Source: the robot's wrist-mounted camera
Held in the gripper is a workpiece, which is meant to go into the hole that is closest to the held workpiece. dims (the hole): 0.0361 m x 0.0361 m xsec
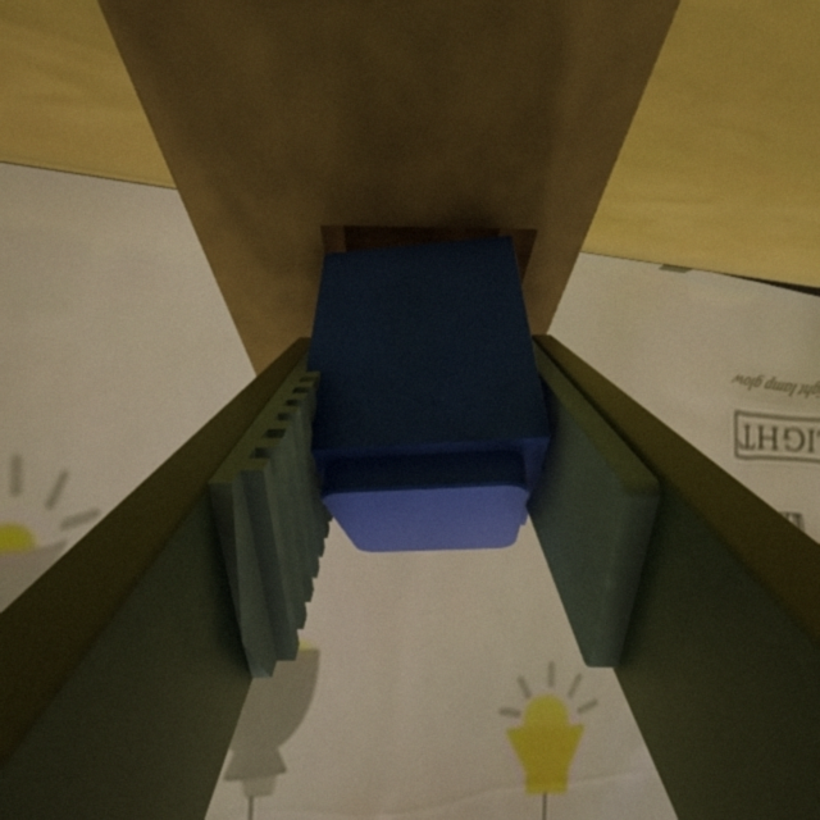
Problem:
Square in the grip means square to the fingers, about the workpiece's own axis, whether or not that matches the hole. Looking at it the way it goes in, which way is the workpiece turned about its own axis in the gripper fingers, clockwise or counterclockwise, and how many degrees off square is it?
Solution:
6° counterclockwise
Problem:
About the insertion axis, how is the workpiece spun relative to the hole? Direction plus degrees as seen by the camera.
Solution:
CCW 8°
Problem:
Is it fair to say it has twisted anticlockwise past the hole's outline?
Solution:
Yes
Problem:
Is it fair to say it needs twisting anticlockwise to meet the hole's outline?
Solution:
No
